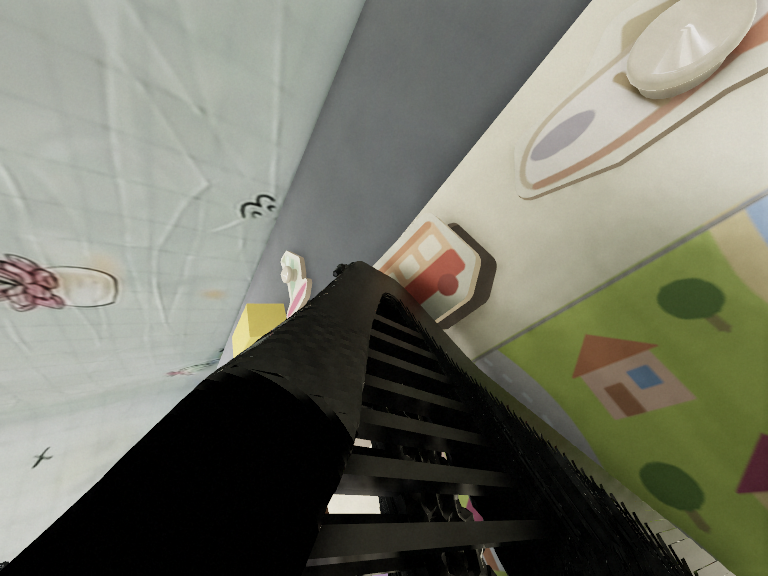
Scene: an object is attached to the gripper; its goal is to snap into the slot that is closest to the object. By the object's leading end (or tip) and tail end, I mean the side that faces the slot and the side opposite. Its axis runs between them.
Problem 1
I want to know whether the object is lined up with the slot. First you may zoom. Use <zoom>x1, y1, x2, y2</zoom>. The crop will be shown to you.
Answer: <zoom>340, 90, 660, 410</zoom>
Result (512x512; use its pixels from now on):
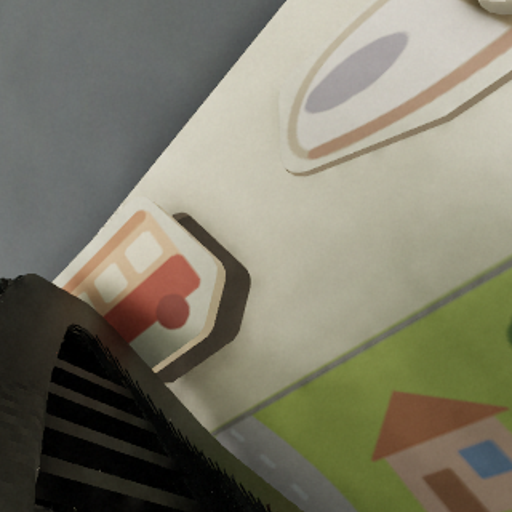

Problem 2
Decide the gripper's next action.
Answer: Swing the object's tail end 8.0 degrees away from the camera, pivoting on its leading end. Then slide it straight in.

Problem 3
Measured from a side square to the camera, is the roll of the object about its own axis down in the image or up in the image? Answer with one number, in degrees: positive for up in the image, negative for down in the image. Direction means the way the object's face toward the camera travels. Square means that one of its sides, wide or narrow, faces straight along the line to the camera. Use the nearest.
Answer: 35.4

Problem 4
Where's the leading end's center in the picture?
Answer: (80, 346)

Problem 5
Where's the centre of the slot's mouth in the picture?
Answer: (115, 347)

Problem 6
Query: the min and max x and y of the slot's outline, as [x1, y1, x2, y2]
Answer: [33, 212, 248, 444]

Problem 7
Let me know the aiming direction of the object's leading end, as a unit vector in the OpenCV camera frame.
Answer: [0.64, 0.07, 0.76]

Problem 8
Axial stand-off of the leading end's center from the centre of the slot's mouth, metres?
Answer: 0.0105 m

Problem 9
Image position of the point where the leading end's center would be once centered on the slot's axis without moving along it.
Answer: (81, 347)

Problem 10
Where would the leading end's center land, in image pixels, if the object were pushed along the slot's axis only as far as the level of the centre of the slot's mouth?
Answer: (114, 346)
